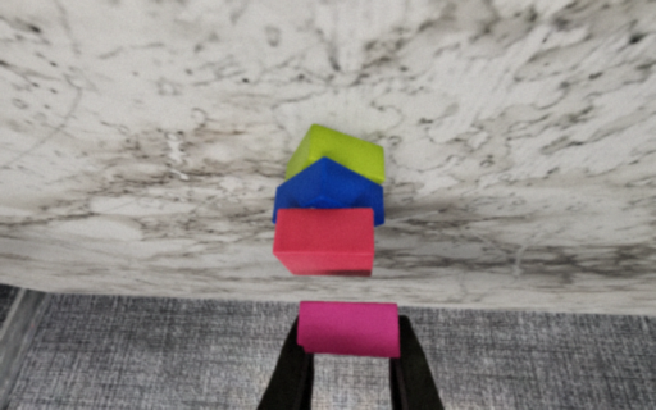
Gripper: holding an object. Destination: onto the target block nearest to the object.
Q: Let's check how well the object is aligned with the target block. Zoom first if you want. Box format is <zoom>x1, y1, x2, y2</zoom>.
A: <zoom>230, 160, 480, 410</zoom>
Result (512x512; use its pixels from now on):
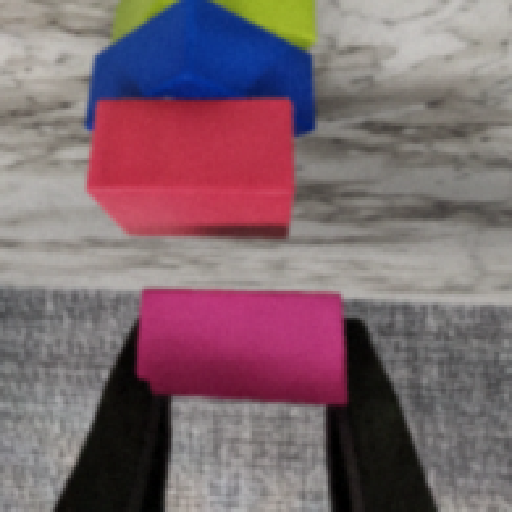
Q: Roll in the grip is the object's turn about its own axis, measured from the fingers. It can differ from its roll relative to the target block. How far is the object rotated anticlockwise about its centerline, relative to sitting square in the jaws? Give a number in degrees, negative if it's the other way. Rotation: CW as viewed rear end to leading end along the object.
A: 6
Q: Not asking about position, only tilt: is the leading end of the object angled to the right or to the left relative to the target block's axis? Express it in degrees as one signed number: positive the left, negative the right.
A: 0
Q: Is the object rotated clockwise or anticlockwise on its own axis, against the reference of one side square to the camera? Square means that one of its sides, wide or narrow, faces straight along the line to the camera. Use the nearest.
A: Anticlockwise
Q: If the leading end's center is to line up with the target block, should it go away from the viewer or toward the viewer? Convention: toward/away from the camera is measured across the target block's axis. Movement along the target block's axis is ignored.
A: Toward
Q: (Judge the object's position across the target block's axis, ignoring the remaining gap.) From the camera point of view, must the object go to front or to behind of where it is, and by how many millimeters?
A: To front, 8.8 mm
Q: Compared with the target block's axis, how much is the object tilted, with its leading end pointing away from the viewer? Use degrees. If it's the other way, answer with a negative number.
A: -4
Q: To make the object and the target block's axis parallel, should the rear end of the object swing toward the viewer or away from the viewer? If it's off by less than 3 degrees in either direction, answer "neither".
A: Toward
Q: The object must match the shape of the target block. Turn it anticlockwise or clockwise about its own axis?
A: Clockwise
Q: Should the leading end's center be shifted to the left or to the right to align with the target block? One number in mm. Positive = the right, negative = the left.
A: -9.2
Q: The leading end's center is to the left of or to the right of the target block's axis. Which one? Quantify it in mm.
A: Right, 9.2 mm
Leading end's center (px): [251, 296]
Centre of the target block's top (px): [197, 219]
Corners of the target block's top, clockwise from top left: [81, 191], [296, 194], [289, 240], [125, 236]
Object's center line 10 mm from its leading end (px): [250, 361]
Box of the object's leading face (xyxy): [140, 287, 342, 304]
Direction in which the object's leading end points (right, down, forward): [0.04, -0.93, 0.37]
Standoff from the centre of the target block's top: 10.7 mm
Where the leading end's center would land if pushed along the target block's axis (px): [251, 233]
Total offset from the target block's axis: 12.7 mm
